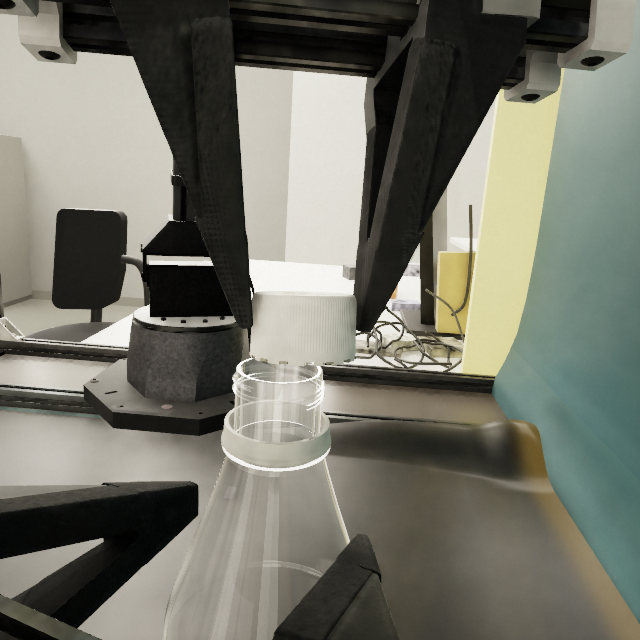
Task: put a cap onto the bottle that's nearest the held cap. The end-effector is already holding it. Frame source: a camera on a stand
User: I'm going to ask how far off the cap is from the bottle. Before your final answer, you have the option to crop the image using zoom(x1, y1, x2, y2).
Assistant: zoom(160, 190, 410, 440)
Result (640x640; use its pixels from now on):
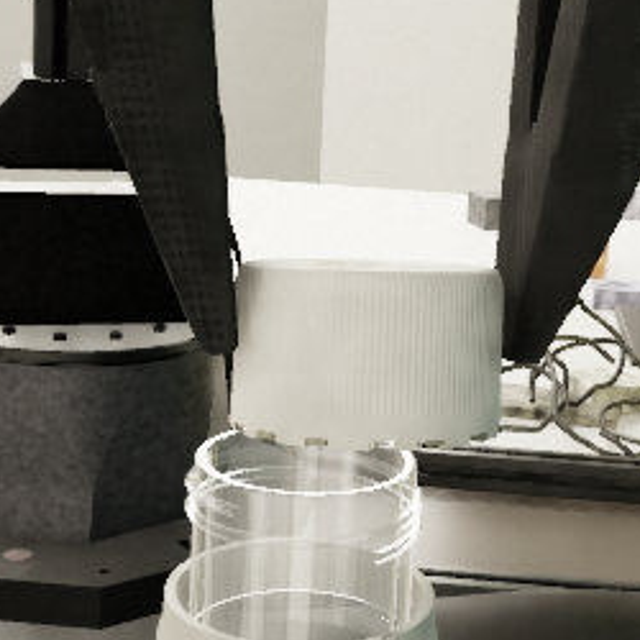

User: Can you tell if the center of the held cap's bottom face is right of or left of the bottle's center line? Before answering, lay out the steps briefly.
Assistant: Lower end at (365, 427), bottle at (306, 456)
Gap along the axis ≈ 2.6 mm
Pushed straight on, it lands at (364, 448)
Its miss has a component of 57.4 px right
Scale that way ≈ 8.97 px/mm
Offset = 57.4 / 8.97 = 6.4 mm
So: right

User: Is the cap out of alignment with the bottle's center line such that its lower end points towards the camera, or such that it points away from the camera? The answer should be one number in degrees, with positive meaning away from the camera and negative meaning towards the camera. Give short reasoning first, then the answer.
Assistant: If it were straight, the cap would be seen about 72° from end-on
It's seen about 81° from end-on
Its tail end leans 81 - 72 = 9° away from the camera, so its lower end points towards the camera
So: -9

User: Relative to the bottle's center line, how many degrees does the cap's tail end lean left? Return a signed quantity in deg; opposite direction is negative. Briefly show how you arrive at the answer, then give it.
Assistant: Lower end at (365, 427)
10 mm back along its center line: (368, 338)
If it were straight, that would be at (370, 341)
The difference has a component of 2.2 px left
At about 8.99 px/mm, that's 2.2 / 8.99 = 0.2 mm
Its tail end leans asin(0.2 / 10) = 1° that way, so its lower end points right
So: 1
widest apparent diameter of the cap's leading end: 274 px
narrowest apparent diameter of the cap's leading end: 44 px
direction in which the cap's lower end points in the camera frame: [-0.03, 1.00, 0.09]
